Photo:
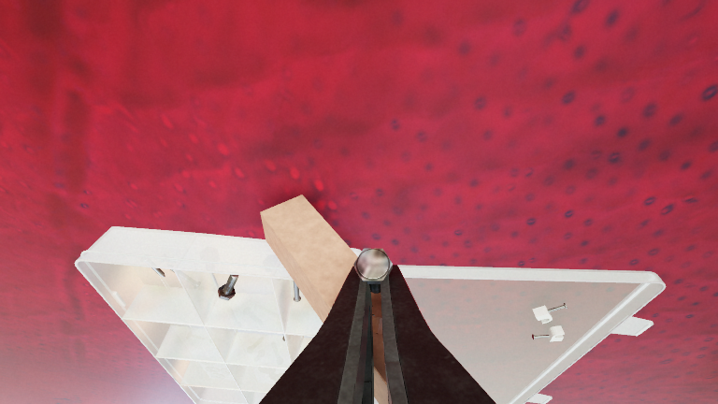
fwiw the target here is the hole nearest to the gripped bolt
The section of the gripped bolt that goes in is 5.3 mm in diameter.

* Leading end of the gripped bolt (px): (376, 286)
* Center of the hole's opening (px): (378, 325)
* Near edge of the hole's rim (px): (377, 334)
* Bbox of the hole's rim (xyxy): [369, 317, 387, 334]
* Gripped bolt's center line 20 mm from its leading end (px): (372, 263)
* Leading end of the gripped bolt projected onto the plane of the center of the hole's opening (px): (372, 309)

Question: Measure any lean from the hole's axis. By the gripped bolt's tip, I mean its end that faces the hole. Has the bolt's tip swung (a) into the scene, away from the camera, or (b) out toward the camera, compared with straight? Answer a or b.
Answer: a

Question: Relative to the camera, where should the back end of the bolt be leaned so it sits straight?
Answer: Away from the camera

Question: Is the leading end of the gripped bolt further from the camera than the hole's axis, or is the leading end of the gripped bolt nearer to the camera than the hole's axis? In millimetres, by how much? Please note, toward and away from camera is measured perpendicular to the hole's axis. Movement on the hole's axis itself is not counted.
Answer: Further, 6 mm

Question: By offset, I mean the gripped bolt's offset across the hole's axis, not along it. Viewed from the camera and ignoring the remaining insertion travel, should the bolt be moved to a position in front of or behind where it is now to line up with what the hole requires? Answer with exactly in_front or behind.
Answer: in_front
